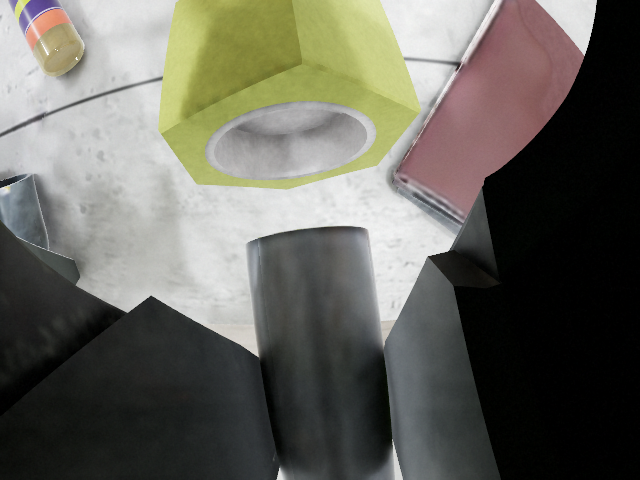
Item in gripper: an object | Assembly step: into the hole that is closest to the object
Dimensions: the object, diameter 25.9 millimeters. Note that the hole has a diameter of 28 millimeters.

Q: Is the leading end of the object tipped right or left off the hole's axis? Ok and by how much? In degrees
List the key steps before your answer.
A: Leading end at [306, 238]
50 mm back along its center line: [335, 455]
If it were straight, that would be at [340, 455]
The difference has a component of 4.3 px left
At about 4.43 px/mm, that's 4.3 / 4.43 = 1.0 mm
Its back end leans asin(1.0 / 50) = 1° that way, so its leading end points right
Answer: 1° right

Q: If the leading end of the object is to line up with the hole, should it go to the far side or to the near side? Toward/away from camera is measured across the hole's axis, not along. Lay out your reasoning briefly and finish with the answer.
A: Leading end at [306, 238], hole at [291, 149]
Gap along the axis ≈ 14.8 mm
Pushed straight in, it lands at [297, 172]
Its miss has a component of 23.3 px to the far side
Scale that way ≈ 1.91 px/mm
Offset = 23.3 / 1.91 = 12.2 mm
Answer: near side
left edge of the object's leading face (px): [245, 246]
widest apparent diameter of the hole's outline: 154 px
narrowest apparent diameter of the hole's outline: 67 px
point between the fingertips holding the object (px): [326, 360]
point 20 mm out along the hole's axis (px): [306, 258]
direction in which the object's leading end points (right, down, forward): [-0.13, -0.98, 0.13]
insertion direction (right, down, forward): [-0.15, -0.98, 0.14]
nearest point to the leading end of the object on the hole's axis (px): [302, 228]
